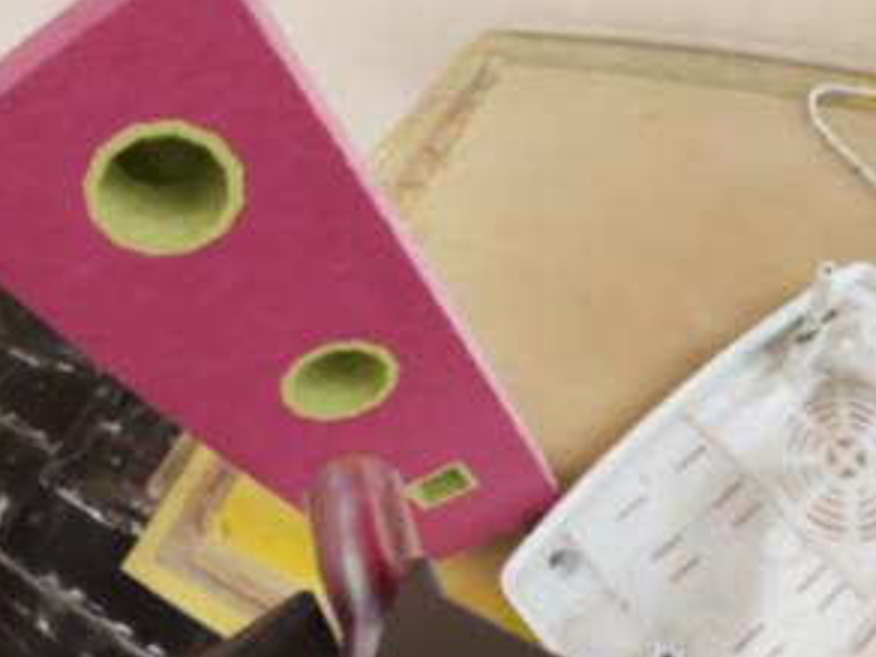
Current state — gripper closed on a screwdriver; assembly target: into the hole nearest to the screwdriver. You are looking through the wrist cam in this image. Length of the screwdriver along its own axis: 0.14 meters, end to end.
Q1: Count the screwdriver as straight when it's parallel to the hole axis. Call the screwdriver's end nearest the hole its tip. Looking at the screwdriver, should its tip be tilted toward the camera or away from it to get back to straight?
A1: away

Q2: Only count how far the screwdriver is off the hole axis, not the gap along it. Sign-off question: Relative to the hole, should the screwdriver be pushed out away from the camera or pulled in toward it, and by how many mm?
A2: Out away from the camera, 17.9 mm

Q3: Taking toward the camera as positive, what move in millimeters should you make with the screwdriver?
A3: -17.9 mm

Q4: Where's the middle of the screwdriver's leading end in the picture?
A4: [348, 470]

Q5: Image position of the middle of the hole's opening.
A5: [340, 382]

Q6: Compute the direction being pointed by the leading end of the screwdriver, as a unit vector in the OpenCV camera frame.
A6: [-0.22, -0.75, 0.62]

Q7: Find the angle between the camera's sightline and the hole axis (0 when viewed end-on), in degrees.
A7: 52°

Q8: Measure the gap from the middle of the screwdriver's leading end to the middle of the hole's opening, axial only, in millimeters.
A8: 37.6 mm

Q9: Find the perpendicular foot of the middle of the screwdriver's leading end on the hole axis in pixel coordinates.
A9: [372, 505]

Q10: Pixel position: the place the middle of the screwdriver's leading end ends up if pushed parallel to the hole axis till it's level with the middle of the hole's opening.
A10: [316, 341]
